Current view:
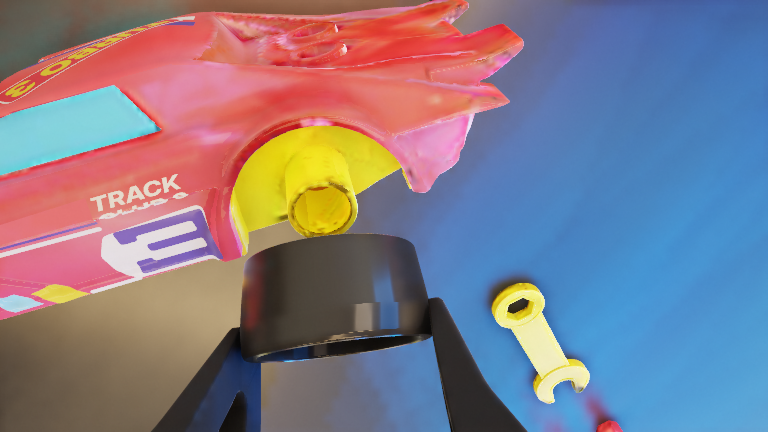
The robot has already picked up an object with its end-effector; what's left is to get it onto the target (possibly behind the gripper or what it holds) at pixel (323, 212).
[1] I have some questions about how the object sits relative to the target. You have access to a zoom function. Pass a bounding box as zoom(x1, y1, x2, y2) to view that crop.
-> zoom(200, 130, 460, 390)
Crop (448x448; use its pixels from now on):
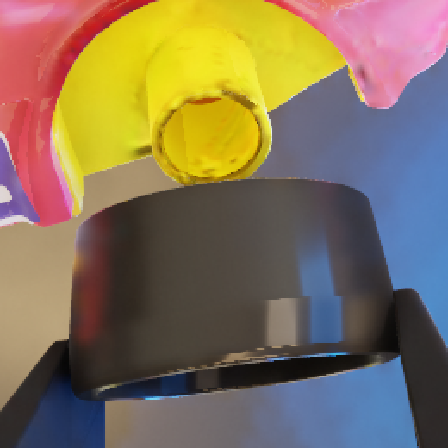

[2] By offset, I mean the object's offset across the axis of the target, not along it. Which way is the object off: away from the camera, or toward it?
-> away

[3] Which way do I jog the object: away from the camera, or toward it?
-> toward

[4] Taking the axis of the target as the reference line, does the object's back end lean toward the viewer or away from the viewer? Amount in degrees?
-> Away, 37°

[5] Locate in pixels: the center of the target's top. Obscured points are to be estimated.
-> [212, 141]

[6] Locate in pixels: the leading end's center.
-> [225, 223]

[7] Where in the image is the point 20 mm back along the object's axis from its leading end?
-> [239, 357]

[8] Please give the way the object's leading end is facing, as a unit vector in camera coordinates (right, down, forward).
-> [-0.13, -0.94, 0.32]

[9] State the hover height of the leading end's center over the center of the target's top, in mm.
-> 18 mm

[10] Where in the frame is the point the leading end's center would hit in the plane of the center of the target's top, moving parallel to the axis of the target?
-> [215, 158]

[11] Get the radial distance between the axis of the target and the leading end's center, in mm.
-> 3 mm
